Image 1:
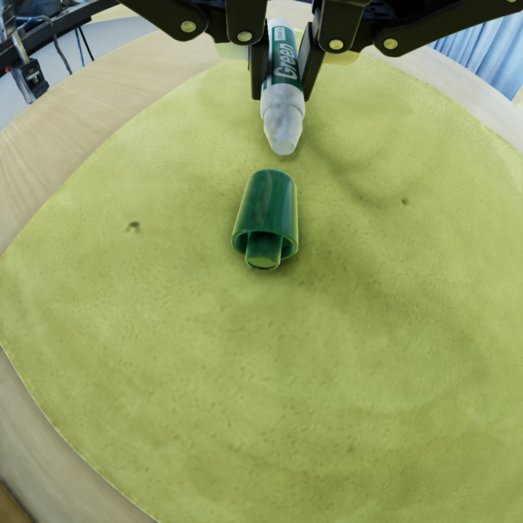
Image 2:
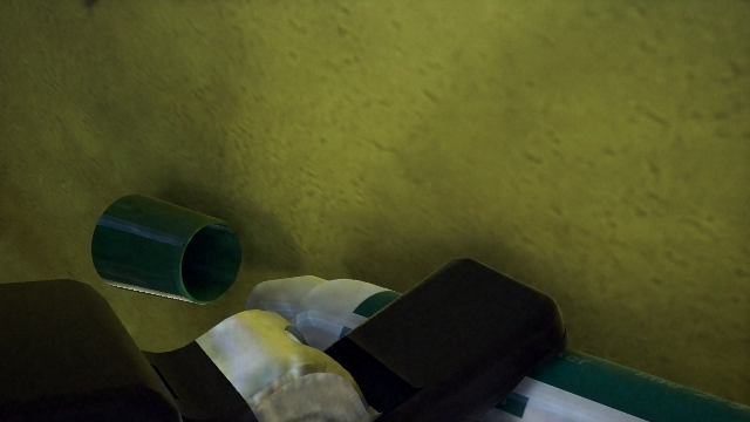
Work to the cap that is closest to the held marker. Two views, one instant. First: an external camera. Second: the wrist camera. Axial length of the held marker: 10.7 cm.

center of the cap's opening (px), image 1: (271, 185)
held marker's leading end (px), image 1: (283, 148)
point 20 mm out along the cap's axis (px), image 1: (276, 146)
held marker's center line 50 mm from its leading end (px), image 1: (281, 72)
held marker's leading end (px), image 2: (264, 303)
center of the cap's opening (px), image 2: (211, 262)
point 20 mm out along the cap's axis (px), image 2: (294, 284)
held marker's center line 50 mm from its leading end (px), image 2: (498, 396)
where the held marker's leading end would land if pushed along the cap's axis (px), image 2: (203, 285)
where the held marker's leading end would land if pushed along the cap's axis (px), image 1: (280, 178)
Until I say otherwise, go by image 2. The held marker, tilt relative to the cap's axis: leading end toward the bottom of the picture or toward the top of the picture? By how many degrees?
up, 3°
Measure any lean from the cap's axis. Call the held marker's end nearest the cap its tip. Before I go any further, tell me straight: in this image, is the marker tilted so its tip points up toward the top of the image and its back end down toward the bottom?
Yes
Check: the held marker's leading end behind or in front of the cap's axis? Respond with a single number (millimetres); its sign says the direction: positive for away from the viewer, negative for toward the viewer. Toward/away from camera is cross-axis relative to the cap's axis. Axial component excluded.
-0.4
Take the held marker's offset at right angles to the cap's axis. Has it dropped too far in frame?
Yes
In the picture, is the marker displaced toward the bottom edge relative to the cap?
Yes
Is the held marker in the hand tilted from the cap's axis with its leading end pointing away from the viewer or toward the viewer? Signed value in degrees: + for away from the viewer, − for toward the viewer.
9
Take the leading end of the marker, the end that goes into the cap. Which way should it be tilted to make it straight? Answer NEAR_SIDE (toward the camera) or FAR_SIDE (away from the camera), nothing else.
NEAR_SIDE
